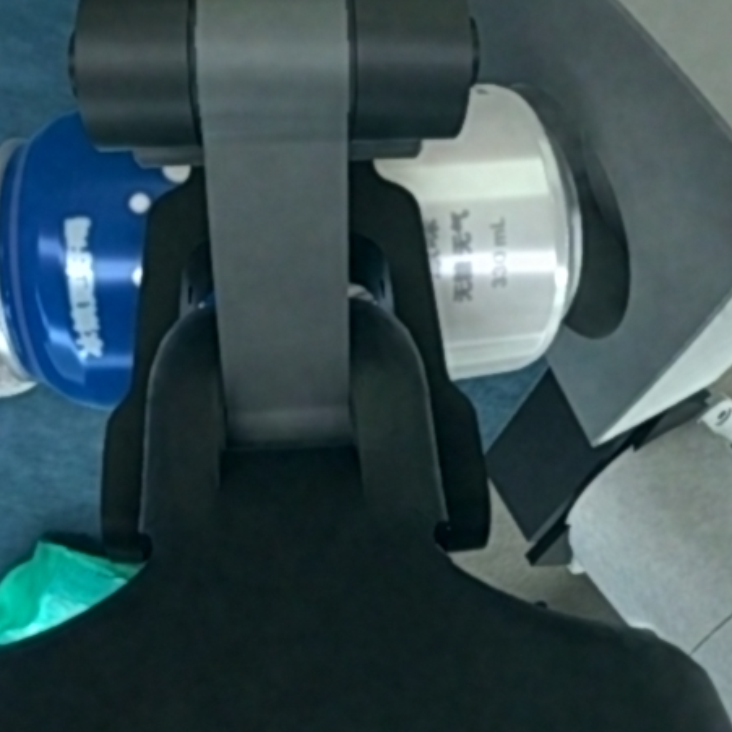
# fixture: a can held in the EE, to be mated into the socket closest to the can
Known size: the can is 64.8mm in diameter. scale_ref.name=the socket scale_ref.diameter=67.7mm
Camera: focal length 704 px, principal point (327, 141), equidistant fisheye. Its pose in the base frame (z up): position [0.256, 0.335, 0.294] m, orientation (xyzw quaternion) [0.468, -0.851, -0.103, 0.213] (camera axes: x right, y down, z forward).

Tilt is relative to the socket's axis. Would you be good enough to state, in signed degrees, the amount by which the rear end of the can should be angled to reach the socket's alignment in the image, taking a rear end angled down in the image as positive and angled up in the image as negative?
+14°

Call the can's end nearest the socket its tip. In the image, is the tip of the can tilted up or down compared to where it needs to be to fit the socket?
down

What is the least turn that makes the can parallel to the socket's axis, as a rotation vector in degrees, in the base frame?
[7, -2, 12]

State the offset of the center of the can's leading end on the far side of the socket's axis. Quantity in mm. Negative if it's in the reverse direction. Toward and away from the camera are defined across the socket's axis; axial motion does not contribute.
-11.3

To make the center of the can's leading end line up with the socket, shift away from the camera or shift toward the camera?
Away

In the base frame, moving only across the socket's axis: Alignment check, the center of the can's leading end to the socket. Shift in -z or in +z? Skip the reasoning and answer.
-z

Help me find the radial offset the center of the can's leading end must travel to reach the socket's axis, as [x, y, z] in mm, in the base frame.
[-6.3, 1.9, -9.2]

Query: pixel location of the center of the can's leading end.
(533, 223)

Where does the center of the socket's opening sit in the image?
(551, 214)

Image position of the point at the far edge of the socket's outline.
(507, 231)

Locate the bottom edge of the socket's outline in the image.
(595, 339)

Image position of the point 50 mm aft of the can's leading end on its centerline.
(318, 243)

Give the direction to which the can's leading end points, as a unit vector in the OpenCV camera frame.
[0.99, -0.06, 0.14]

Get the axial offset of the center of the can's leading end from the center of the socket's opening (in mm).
10.4 mm

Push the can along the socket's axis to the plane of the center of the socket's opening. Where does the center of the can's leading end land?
(570, 209)

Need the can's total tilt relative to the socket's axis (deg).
14 degrees
